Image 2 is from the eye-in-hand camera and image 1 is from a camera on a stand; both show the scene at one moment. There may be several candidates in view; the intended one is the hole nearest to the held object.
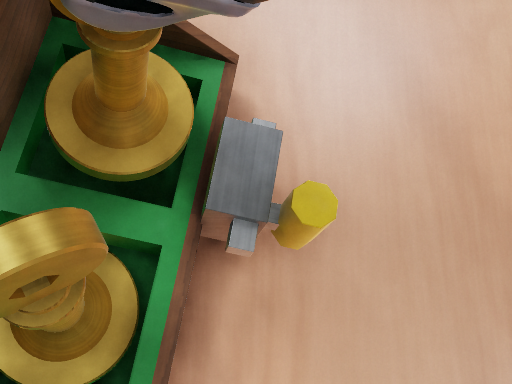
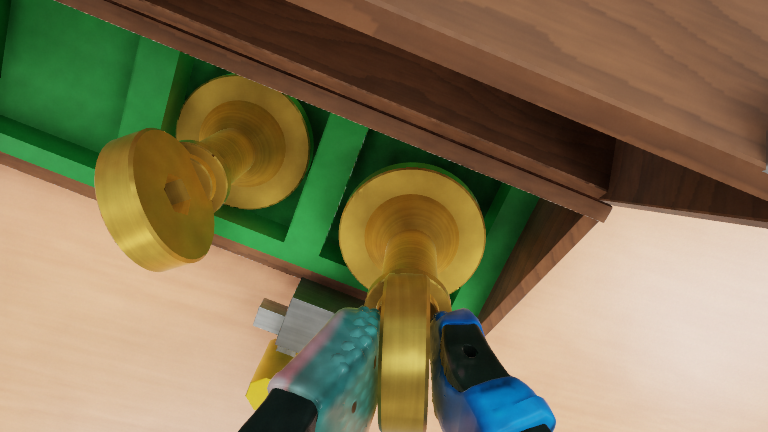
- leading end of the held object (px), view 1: (121, 116)
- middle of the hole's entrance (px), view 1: (115, 123)
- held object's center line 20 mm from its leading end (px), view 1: (120, 79)
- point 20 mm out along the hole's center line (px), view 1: (112, 87)
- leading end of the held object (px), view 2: (412, 230)
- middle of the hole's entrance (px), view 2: (413, 219)
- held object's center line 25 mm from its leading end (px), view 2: (409, 269)
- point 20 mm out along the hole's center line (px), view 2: (411, 246)
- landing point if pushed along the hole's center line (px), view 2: (412, 225)
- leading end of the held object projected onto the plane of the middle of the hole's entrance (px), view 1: (121, 123)
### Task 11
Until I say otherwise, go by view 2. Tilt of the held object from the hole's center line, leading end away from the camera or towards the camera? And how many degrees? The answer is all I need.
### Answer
1 degree towards
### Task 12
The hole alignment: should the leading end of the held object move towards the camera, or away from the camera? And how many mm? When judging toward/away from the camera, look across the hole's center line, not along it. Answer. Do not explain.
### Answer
1.8 mm towards
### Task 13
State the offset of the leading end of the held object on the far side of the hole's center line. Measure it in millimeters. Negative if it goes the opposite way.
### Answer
1.8
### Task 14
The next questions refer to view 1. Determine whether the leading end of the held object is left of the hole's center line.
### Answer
no
